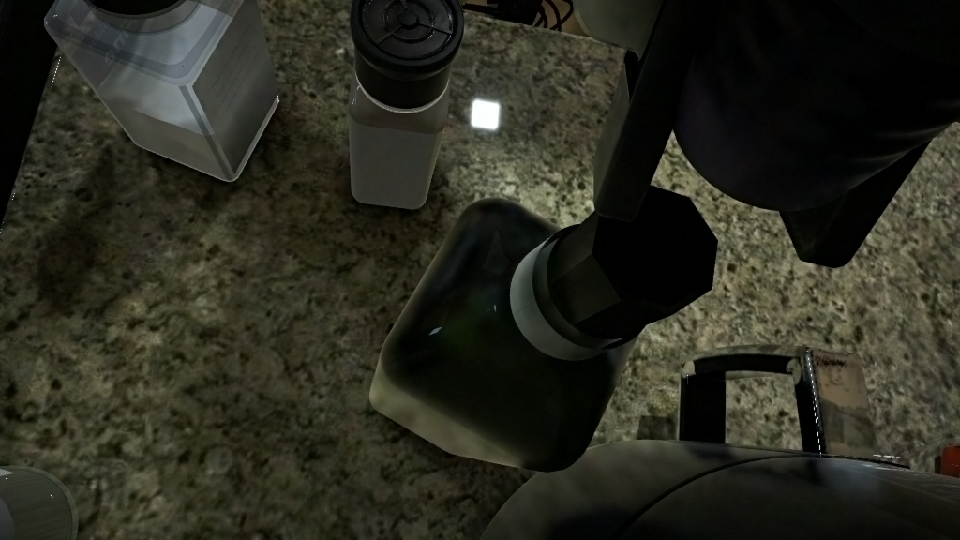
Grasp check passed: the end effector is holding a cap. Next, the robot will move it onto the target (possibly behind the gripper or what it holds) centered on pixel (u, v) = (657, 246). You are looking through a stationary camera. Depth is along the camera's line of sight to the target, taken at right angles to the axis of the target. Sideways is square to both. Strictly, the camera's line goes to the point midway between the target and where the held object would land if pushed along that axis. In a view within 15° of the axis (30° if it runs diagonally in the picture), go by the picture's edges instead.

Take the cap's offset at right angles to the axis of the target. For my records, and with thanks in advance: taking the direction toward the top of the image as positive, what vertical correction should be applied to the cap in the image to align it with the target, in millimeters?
-6.9 mm

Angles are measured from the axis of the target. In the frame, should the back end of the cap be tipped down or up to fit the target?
down

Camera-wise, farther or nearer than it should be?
Farther

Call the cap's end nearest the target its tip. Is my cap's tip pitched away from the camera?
Yes.
